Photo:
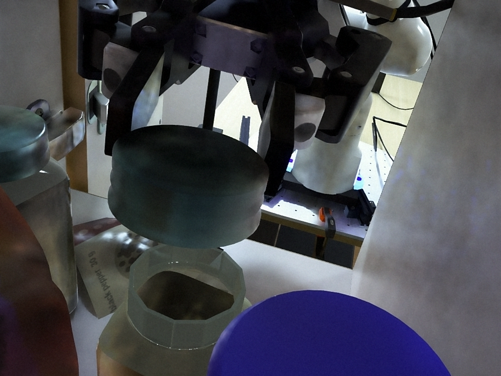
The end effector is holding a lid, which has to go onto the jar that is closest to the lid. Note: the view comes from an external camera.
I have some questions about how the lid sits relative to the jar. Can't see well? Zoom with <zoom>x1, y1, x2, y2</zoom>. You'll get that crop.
<zoom>50, 70, 320, 340</zoom>
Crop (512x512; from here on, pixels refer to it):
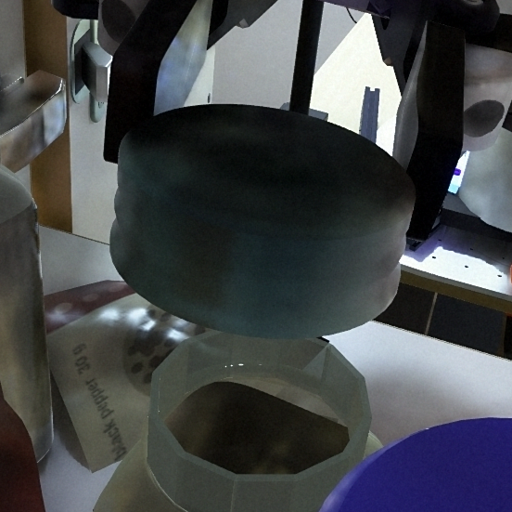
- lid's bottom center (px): [259, 254]
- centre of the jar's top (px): [262, 395]
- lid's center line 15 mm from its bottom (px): [273, 166]
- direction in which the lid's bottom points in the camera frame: [-0.20, 0.87, 0.44]
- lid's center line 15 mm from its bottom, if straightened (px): [268, 171]
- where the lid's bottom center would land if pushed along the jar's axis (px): [241, 403]
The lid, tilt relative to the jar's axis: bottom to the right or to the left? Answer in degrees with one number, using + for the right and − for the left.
-3
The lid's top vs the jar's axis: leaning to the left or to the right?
right
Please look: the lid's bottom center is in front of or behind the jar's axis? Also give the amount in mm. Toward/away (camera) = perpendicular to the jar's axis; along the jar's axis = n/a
in front, 2 mm
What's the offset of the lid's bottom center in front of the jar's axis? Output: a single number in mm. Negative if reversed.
2
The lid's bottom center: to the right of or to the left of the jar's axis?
left
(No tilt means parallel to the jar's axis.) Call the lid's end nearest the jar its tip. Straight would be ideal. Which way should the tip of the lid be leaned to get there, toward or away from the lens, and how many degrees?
Away from the lens, 6°
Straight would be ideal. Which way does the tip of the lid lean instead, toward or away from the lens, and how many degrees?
Toward the lens, 6°
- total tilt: 7°
